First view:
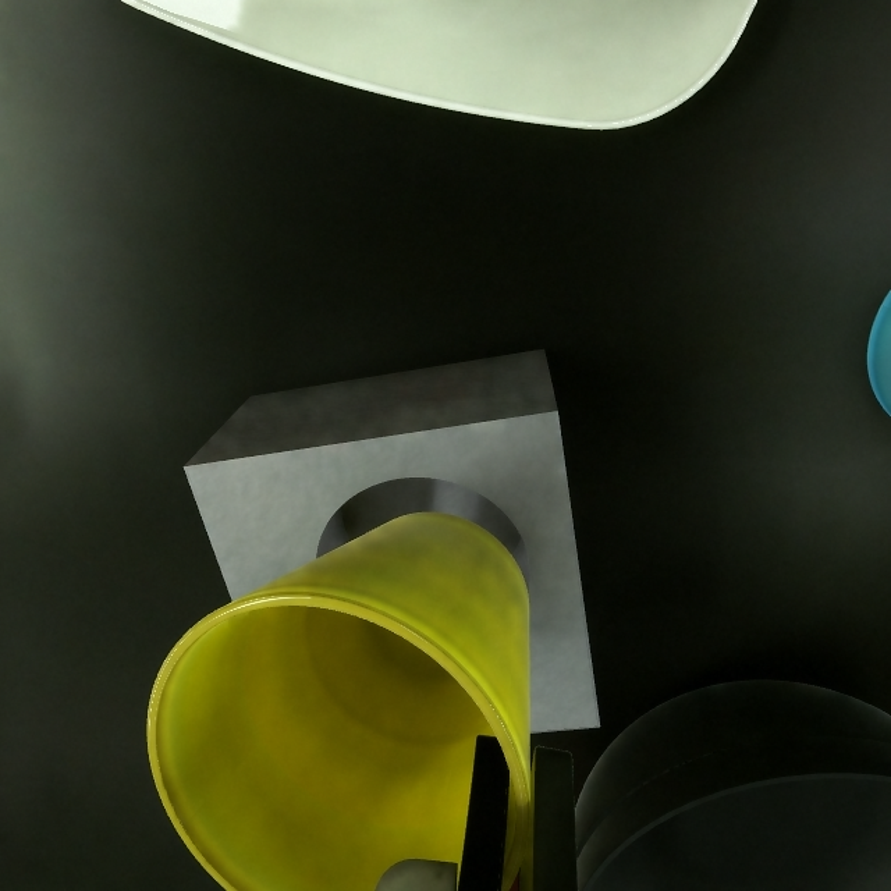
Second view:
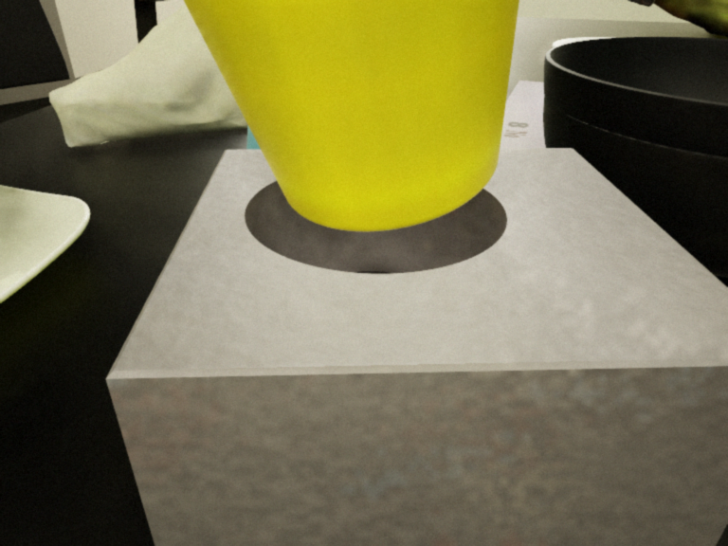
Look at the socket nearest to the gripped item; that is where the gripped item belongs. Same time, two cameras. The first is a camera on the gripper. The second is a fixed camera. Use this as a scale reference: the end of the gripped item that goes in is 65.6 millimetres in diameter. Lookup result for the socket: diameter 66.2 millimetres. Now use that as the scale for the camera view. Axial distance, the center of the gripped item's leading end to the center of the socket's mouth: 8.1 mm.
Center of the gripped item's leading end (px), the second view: [389, 170]
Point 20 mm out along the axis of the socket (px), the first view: [415, 613]

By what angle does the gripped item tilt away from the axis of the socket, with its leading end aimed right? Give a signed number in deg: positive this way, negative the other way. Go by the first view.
12

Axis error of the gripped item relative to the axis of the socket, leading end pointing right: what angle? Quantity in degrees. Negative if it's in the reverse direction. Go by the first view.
12
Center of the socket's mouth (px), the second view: [375, 207]

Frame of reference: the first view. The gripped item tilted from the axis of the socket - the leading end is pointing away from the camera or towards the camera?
Away
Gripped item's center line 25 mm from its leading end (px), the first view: [413, 637]
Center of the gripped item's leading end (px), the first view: [438, 597]

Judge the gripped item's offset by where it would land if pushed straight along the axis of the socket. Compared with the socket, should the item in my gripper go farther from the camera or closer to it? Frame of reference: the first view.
It should go closer to the camera.

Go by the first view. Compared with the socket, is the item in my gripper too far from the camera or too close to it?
It's too far from the camera.
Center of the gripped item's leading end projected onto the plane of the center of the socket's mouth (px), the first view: [440, 581]
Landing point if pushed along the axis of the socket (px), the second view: [388, 199]

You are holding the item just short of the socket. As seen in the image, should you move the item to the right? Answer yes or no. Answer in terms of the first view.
No

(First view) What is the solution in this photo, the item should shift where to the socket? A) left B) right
A
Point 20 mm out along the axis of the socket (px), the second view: [377, 130]
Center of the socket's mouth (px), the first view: [422, 573]

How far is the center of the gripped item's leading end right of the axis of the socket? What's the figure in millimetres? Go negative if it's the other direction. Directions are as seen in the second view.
3.3

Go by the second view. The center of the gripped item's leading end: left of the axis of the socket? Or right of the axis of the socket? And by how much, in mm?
3.3 mm right
